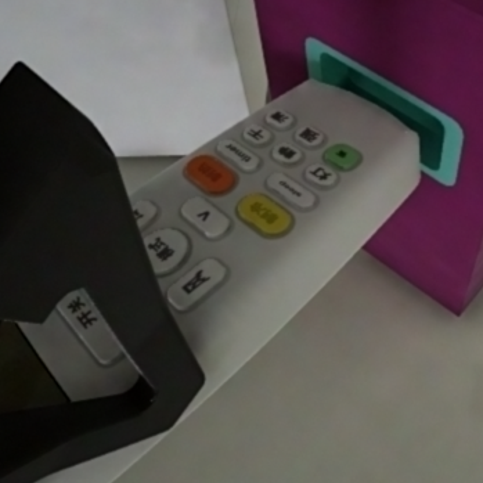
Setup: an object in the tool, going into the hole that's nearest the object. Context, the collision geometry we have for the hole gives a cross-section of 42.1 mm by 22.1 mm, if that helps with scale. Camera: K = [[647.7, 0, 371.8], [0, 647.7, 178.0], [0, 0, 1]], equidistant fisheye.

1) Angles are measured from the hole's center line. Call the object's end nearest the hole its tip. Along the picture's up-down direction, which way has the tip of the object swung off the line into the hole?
Downward
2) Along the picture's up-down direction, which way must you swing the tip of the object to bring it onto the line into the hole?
Upward
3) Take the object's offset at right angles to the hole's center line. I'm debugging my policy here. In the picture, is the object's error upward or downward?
Downward
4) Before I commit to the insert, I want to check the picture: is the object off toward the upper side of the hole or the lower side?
It's off toward the lower side in the picture.
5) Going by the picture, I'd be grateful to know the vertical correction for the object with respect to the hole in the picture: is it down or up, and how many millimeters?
Up, 1.0 mm
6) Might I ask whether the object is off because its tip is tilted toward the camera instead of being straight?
No
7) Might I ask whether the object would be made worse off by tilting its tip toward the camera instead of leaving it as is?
No
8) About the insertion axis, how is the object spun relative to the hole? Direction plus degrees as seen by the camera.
CCW 9°
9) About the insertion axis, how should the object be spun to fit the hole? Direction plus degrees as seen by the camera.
CW 9°
